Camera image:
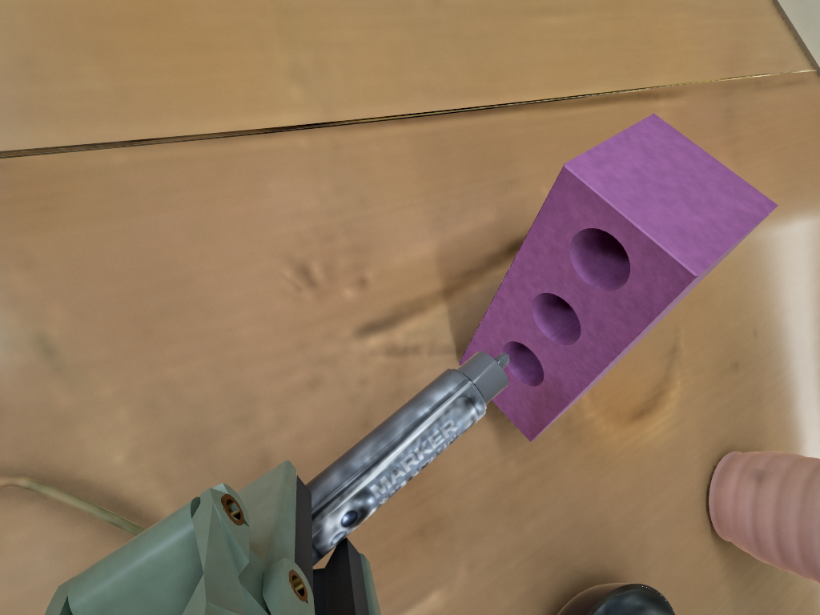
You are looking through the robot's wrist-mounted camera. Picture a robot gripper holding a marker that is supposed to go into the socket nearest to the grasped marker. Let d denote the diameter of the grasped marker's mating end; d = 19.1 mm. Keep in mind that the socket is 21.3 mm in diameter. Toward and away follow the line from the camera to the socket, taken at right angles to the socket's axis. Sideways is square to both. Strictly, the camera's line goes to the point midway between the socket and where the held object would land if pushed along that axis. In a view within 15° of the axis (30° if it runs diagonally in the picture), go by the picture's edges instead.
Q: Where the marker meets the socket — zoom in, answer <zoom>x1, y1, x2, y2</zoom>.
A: <zoom>310, 210, 640, 540</zoom>
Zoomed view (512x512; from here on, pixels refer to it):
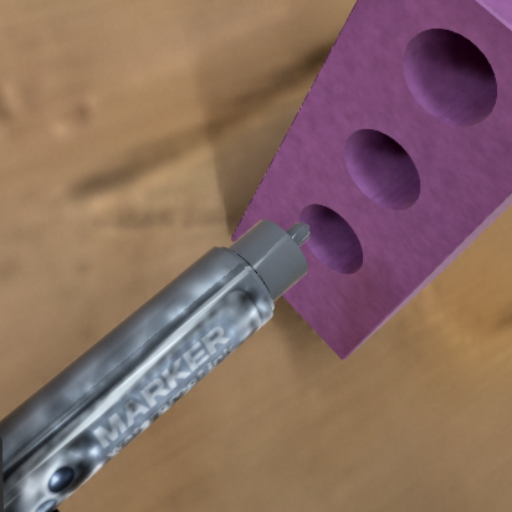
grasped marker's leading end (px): (307, 226)
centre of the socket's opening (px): (380, 170)
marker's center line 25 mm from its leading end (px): (222, 298)
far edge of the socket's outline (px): (358, 187)
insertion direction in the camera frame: [0.75, -0.47, 0.47]
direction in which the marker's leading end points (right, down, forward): [0.76, -0.58, 0.29]
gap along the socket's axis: 25 mm
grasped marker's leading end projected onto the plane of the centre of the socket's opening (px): (381, 169)
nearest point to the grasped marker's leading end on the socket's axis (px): (307, 226)
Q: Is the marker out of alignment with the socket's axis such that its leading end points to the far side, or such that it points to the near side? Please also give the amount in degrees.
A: near side, 12°
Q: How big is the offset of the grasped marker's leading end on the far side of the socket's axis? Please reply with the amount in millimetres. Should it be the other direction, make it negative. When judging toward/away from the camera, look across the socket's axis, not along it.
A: 0
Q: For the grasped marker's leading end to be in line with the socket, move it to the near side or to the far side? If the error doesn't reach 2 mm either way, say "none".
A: none
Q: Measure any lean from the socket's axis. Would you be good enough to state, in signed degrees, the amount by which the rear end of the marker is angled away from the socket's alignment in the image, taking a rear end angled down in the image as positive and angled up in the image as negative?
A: +3°
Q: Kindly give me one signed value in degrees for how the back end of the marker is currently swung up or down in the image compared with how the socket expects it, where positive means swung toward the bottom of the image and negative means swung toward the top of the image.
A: +3°
